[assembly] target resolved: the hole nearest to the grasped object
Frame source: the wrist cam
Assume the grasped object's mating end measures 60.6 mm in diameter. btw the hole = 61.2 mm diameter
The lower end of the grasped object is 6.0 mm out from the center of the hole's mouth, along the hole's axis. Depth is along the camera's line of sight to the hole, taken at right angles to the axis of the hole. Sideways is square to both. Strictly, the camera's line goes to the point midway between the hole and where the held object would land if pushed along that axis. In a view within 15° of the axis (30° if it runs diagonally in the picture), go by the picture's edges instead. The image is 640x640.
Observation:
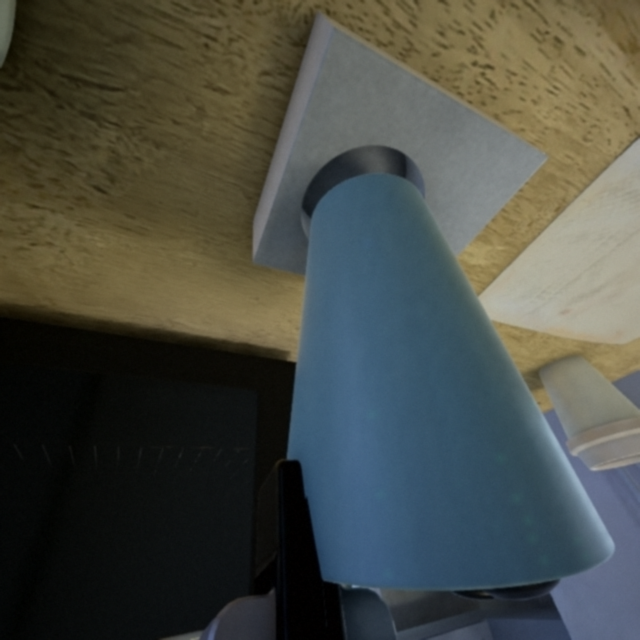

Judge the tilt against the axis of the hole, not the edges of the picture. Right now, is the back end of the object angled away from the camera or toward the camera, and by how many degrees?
Away from the camera, 11 degrees

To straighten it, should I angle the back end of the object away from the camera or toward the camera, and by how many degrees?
Toward the camera, 11 degrees
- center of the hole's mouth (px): (362, 212)
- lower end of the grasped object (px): (365, 218)
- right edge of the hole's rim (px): (424, 182)
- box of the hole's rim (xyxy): [301, 145, 424, 261]
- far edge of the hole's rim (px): (380, 255)
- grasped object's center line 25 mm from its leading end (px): (373, 260)
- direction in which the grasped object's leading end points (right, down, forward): [-0.08, -0.90, 0.44]
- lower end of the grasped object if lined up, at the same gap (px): (365, 218)
